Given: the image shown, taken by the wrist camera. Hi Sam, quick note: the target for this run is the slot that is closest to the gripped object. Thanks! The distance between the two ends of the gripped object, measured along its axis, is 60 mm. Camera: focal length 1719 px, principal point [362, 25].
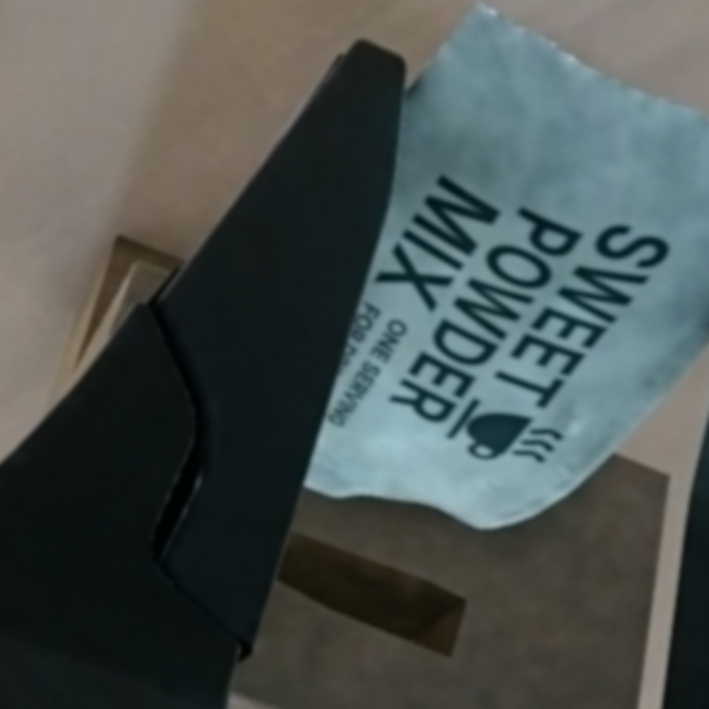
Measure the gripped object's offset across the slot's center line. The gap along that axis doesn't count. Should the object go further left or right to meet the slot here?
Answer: right

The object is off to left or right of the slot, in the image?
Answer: Left

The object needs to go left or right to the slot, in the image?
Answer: Right

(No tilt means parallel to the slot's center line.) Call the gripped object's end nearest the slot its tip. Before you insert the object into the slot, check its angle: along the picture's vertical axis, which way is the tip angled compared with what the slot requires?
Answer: Down

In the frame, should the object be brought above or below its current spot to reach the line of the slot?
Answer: Below

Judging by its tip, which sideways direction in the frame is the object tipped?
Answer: Left
